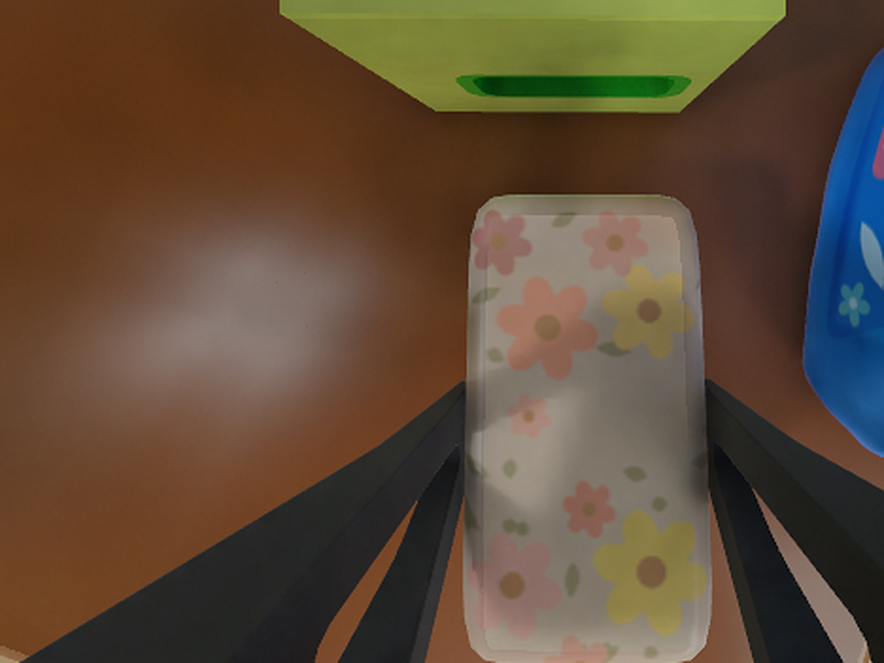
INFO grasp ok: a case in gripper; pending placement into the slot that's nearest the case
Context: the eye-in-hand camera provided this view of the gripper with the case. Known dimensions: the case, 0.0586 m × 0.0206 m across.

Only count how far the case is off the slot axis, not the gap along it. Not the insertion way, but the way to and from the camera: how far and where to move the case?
16 mm farther from the camera

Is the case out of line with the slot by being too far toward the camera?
Yes

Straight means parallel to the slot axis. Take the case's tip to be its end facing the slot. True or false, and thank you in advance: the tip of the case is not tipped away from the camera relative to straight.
False

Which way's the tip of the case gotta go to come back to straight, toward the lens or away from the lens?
Toward

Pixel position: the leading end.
[582, 196]

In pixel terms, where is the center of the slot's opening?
[574, 87]

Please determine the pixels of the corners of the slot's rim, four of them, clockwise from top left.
[467, 76], [679, 77], [664, 96], [485, 96]

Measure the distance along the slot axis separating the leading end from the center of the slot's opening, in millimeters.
33

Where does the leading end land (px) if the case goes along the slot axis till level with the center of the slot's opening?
[583, 70]
